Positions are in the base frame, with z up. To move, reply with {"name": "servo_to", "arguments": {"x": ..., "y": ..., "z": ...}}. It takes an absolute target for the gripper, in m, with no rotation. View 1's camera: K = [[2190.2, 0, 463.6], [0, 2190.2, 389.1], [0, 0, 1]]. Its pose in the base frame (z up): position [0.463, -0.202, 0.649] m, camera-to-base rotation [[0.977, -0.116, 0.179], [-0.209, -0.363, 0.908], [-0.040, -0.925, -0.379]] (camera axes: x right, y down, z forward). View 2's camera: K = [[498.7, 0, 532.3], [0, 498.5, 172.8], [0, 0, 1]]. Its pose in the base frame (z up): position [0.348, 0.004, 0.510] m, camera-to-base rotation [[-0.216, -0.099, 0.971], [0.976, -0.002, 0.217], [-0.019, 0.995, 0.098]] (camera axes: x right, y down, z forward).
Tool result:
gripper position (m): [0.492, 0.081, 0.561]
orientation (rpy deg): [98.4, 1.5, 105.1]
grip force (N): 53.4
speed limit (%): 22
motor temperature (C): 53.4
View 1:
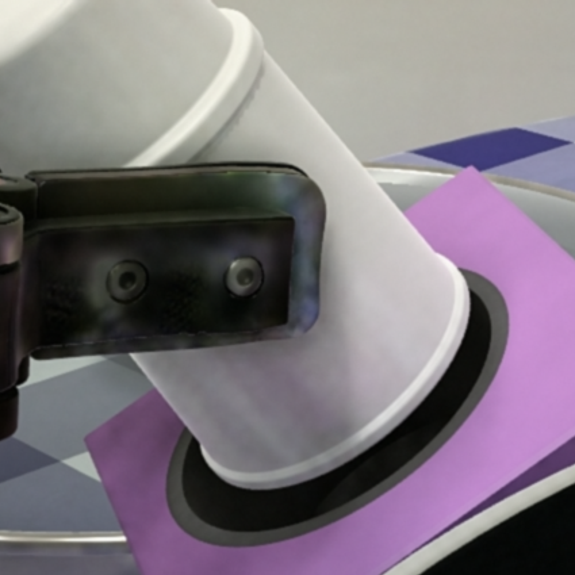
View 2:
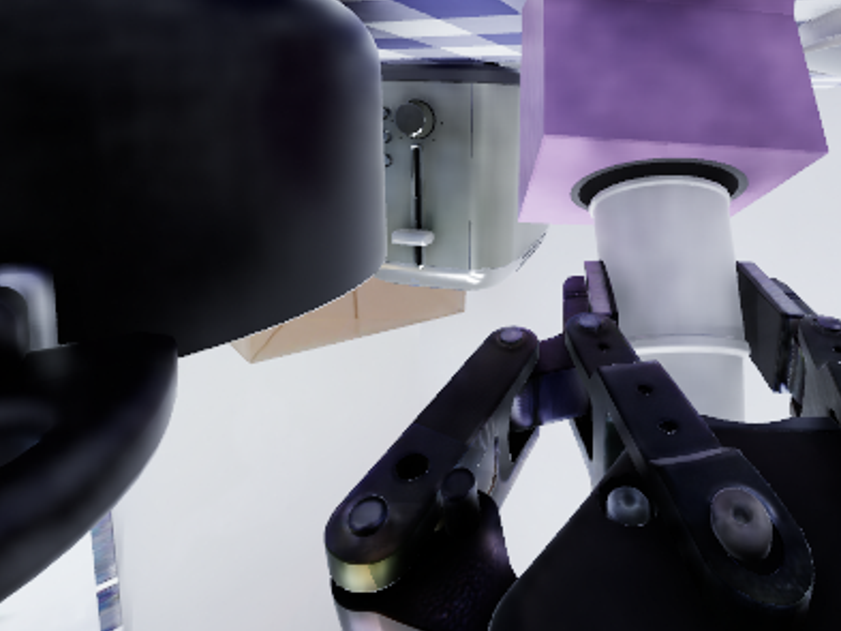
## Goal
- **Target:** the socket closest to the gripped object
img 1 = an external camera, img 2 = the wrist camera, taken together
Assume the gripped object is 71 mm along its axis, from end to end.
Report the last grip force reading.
53.4 N

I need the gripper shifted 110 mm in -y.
{"name": "servo_to", "arguments": {"x": 0.492, "y": -0.029, "z": 0.561}}
